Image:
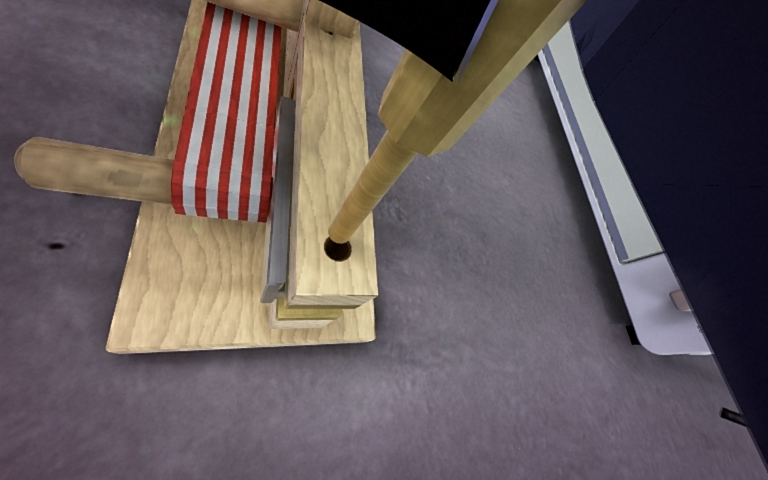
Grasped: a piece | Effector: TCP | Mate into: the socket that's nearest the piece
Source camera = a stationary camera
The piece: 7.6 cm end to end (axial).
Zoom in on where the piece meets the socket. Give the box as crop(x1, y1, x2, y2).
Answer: crop(280, 170, 390, 280)
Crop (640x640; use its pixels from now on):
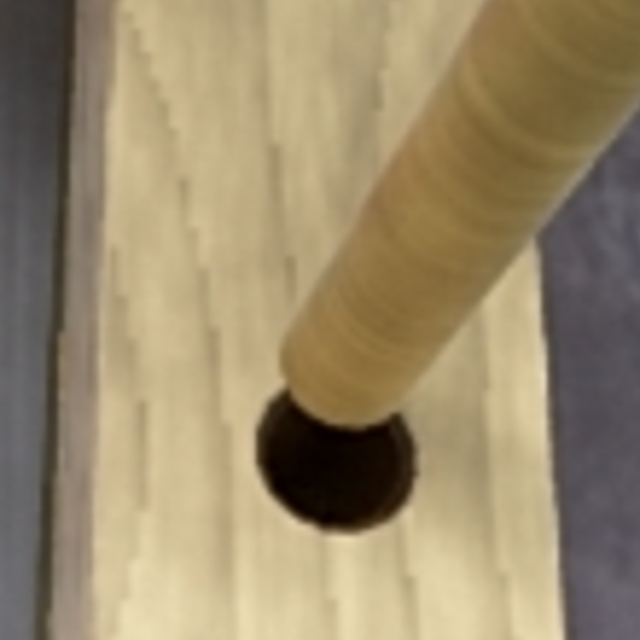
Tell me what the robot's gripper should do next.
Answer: Move the piece 1.2 mm right and 2.2 mm down in the image. Then push it straight in.
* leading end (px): [337, 376]
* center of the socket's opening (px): [338, 452]
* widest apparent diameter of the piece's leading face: 134 px
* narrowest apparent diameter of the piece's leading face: 118 px
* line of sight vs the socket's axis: 27°
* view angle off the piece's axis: 28°
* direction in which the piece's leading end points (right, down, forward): [-0.39, 0.37, 0.84]
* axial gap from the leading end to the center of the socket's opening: 3.5 mm
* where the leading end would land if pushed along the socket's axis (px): [316, 405]
